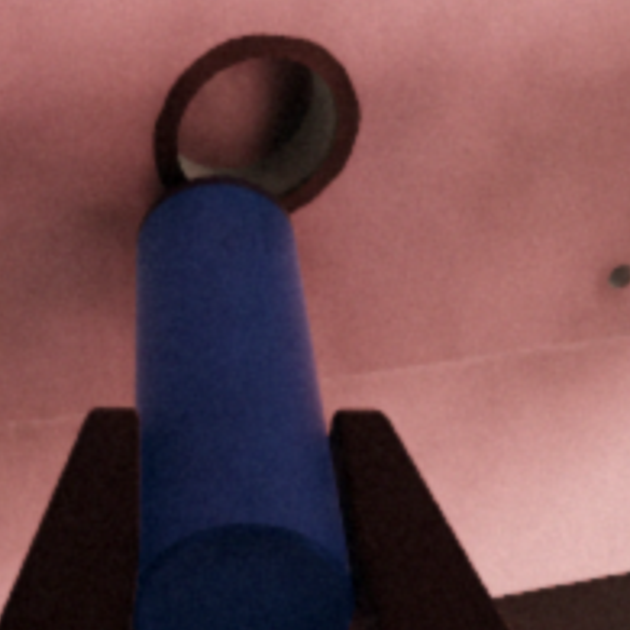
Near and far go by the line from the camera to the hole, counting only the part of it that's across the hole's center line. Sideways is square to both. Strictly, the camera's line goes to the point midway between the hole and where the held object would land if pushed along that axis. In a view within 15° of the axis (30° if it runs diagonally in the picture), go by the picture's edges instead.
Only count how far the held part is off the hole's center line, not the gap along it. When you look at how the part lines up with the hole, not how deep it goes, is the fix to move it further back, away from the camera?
No
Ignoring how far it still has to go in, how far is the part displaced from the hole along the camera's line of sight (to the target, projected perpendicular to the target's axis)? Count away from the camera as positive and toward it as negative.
+6 mm
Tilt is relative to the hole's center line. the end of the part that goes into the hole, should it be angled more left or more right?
left
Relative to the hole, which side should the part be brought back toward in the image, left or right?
Right
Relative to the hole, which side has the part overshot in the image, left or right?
Left
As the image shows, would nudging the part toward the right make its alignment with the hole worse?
No
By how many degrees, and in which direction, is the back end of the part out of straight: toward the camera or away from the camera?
7°, toward the camera
